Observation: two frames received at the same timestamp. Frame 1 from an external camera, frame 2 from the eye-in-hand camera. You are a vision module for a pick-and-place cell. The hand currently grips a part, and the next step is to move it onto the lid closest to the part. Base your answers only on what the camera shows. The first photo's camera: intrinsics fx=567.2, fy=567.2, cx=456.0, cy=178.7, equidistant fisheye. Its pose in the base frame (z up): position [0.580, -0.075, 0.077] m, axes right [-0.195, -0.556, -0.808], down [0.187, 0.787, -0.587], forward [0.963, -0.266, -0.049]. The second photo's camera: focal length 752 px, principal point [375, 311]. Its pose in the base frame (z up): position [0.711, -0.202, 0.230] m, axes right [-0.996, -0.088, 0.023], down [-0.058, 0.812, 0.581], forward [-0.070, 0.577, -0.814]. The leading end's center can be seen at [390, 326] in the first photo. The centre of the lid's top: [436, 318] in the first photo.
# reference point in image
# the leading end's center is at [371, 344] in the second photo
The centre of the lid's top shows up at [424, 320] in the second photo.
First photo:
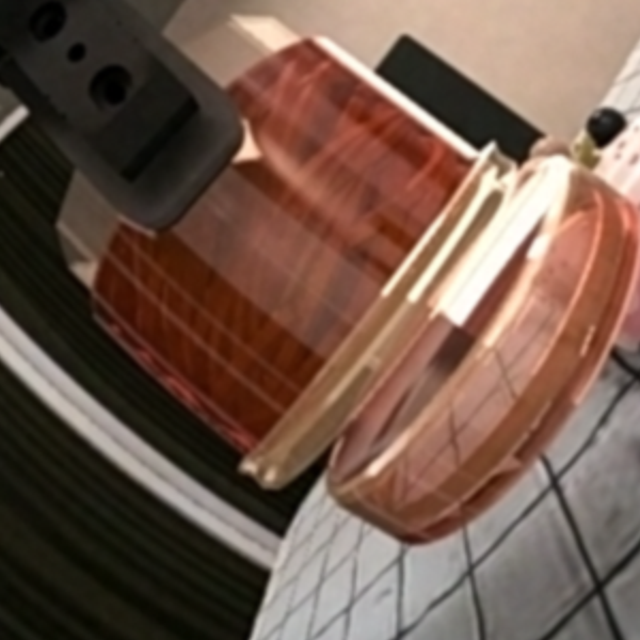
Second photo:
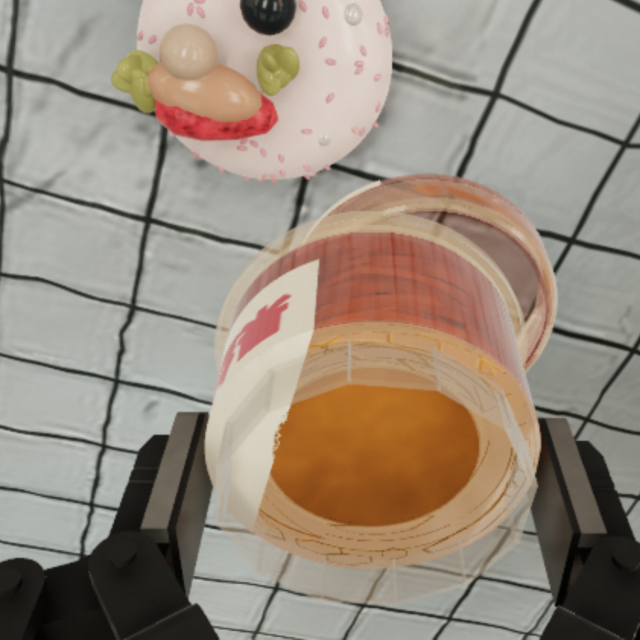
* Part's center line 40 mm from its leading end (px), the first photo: [240, 204]
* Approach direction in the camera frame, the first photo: [0.81, 0.59, 0.05]
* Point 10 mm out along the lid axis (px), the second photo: [427, 342]
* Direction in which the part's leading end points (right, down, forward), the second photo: [-0.02, -0.54, 0.84]
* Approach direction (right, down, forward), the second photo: [-0.02, -0.58, 0.81]
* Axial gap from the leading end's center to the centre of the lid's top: 4 mm
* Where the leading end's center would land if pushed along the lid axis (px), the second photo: [370, 335]
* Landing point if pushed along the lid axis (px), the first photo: [408, 338]
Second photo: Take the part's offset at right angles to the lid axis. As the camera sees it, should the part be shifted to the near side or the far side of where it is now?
the near side
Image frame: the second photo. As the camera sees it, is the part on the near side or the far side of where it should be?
the far side
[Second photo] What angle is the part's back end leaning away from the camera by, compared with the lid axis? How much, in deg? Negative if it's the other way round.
-3
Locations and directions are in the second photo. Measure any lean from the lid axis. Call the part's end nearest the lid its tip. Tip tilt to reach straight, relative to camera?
3° toward the camera.
